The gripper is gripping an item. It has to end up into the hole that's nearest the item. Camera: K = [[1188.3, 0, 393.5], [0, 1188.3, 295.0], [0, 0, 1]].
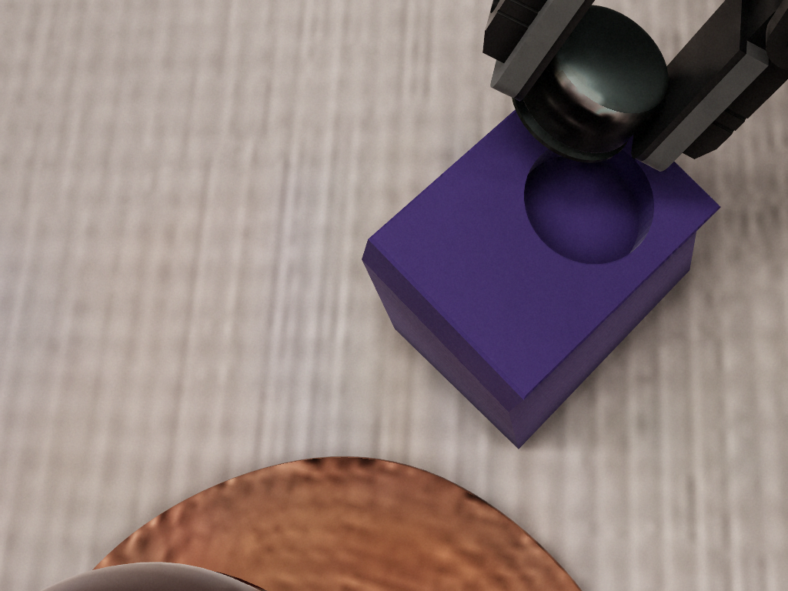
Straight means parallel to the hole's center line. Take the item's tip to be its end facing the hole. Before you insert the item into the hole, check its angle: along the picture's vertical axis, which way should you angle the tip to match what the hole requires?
Up
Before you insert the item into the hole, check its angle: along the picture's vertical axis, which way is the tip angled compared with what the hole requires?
Down
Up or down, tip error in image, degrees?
Down 11.7°
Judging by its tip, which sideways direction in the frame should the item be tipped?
Right
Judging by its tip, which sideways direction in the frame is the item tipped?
Left
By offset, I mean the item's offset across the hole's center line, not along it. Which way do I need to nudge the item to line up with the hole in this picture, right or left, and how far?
Right, 7.1 mm
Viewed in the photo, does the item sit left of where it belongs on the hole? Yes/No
Yes
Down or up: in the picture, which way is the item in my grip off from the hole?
up
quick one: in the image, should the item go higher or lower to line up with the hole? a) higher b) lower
b
